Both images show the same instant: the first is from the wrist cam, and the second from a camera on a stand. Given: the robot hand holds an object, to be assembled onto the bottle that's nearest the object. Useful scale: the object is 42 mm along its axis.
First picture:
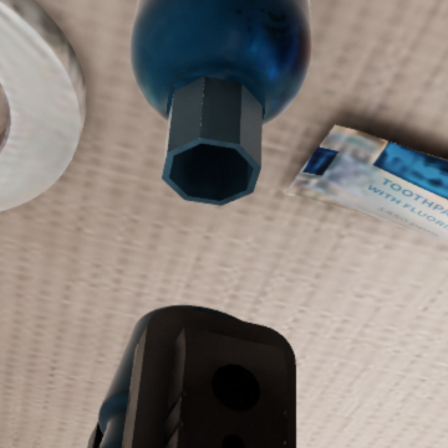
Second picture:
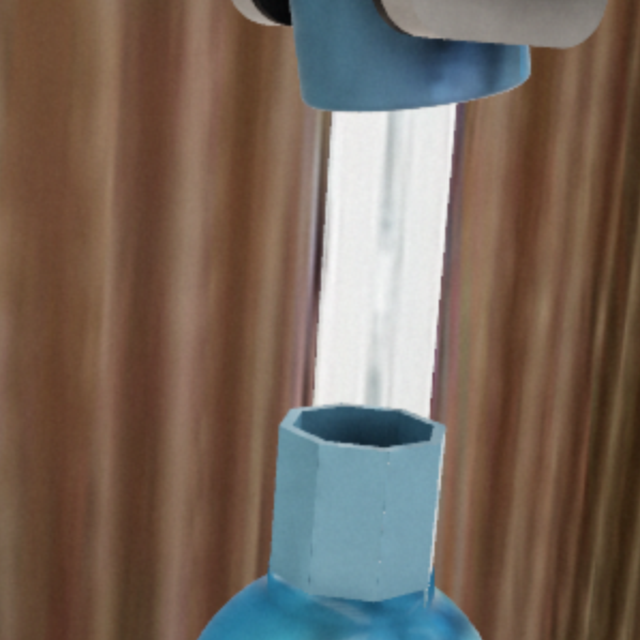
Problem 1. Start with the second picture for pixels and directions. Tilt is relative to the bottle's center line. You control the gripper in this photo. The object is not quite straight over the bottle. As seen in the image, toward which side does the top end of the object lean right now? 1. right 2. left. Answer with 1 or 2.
2

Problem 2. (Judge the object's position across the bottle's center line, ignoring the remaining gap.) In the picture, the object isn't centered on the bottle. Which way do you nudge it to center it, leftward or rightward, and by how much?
Leftward, 3 mm

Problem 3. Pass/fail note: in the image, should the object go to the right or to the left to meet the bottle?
To the left

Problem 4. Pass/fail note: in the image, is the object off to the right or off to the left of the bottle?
Off to the right

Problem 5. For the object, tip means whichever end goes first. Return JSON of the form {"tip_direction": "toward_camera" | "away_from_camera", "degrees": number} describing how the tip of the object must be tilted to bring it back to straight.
{"tip_direction": "toward_camera", "degrees": 6}

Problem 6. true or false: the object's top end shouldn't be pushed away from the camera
false

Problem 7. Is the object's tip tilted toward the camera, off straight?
No.
